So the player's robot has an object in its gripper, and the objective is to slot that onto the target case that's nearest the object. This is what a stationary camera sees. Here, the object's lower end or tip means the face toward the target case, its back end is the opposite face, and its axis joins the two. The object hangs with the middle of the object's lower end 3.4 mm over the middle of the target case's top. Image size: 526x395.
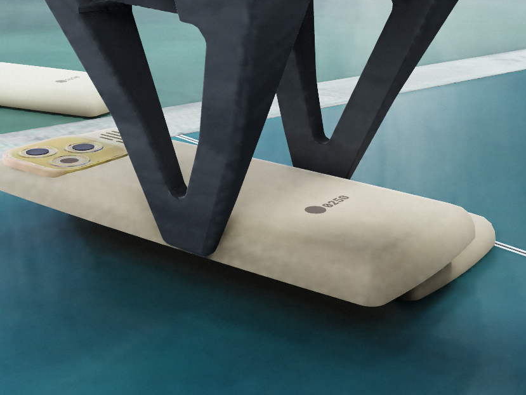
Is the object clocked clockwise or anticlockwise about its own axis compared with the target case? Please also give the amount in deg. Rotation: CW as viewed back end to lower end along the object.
Clockwise, 1°
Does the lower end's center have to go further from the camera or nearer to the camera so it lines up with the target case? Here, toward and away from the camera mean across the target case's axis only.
Further
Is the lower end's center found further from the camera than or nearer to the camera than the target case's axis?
Nearer
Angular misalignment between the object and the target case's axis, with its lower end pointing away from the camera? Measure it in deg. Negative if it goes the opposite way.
0
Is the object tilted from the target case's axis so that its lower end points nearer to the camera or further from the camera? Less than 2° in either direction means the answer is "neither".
neither
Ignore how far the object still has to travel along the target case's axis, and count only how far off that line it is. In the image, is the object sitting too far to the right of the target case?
No
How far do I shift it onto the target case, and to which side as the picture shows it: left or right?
14.0 mm to the right
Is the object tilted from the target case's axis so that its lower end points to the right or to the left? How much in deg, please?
Right, 1°
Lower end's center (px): (217, 209)
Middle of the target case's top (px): (265, 186)
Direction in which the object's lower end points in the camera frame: [-0.03, 0.96, 0.28]
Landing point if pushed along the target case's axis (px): (217, 220)
